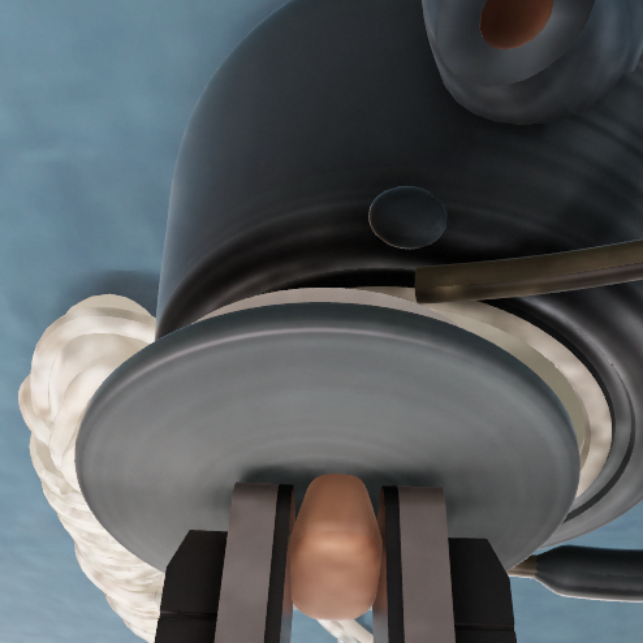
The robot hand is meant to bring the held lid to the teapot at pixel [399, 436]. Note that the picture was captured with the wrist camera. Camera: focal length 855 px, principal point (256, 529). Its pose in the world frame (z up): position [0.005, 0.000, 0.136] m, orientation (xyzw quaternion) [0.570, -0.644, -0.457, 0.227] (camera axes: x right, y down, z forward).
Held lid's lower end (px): (323, 424)
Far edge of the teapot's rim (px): (374, 524)
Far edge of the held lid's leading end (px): (310, 520)
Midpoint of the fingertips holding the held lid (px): (335, 575)
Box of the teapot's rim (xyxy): [228, 308, 586, 529]
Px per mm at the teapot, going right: 6.7
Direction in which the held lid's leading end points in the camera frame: [0.07, -0.85, 0.52]
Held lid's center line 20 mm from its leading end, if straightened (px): (291, 554)
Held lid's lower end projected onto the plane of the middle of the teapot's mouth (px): (338, 364)
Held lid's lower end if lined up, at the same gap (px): (388, 494)

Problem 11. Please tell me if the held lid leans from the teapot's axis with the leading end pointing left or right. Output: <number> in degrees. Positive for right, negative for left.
-9

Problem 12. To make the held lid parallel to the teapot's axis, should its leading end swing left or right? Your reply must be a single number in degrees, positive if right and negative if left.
9

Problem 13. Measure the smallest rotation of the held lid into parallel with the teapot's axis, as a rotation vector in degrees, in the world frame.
[-9, 0, 0]

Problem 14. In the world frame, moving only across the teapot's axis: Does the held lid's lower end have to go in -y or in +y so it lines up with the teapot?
-y

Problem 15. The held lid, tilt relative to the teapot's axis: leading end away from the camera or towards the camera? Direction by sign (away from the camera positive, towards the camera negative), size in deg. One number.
2

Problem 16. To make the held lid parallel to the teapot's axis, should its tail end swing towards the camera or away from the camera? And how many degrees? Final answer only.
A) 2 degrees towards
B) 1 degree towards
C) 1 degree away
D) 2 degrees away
D

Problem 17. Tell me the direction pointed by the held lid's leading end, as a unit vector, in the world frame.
[0.01, 0.16, -0.99]

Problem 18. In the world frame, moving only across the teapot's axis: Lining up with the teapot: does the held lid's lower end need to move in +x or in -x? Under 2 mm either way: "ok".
-x

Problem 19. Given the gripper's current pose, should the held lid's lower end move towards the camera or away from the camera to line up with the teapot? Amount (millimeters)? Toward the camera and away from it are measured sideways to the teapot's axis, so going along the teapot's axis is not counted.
Away, 13.6 mm
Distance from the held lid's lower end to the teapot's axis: 17.4 mm
